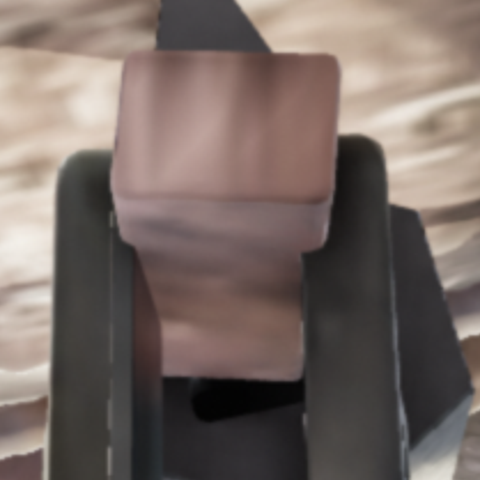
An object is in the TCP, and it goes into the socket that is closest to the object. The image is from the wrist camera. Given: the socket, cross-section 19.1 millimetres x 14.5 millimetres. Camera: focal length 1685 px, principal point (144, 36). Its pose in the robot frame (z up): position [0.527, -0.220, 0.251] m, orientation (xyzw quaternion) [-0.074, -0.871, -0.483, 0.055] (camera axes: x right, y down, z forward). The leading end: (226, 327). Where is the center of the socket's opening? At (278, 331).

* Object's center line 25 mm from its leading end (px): (222, 249)
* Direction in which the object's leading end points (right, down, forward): [0.06, 0.41, 0.91]
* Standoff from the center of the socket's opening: 3 mm
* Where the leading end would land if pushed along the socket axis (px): (227, 338)
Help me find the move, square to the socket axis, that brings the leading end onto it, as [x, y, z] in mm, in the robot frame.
[-4.9, 0.0, 0.3]
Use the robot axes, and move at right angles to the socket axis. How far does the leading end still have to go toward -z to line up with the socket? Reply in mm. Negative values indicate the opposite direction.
0
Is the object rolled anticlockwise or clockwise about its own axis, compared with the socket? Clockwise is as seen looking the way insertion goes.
Clockwise
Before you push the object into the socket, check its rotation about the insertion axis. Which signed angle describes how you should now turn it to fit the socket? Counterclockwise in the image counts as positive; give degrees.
+15°
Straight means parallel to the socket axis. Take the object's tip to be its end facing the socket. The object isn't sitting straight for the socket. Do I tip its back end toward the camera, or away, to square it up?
Away
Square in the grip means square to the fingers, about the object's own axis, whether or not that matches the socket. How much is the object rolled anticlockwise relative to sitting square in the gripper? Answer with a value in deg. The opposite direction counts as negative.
-4
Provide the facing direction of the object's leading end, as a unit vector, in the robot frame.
[-0.01, 0.99, -0.13]
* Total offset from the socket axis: 5 mm
